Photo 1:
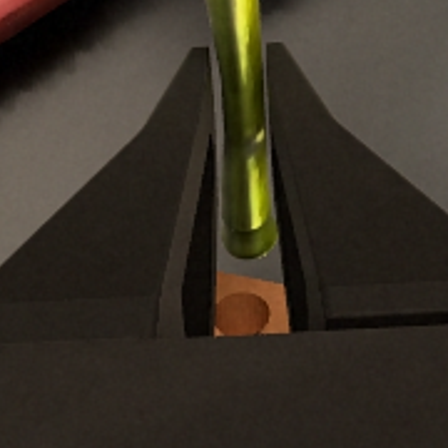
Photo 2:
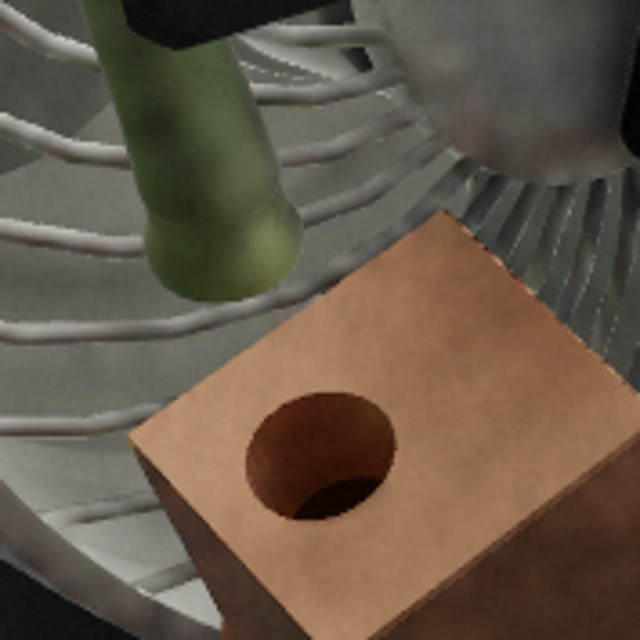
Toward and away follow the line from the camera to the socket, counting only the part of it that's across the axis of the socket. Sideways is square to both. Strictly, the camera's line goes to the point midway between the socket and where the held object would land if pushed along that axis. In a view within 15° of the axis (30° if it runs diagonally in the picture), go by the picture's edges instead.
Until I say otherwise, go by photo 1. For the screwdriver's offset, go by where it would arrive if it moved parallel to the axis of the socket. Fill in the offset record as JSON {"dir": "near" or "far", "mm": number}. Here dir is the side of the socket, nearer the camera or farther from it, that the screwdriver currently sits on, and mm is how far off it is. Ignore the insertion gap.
{"dir": "near", "mm": 1.7}
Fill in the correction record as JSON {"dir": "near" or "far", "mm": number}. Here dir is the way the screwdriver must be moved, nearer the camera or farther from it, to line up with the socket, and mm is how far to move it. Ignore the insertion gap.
{"dir": "far", "mm": 1.7}
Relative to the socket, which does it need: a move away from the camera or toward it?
away
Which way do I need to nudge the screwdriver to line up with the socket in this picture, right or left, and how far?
Left, 2.8 mm
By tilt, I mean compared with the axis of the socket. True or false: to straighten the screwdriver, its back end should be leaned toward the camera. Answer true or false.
false
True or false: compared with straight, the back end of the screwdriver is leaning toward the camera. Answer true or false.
true
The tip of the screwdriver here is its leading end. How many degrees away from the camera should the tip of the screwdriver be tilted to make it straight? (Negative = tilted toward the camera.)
-6°
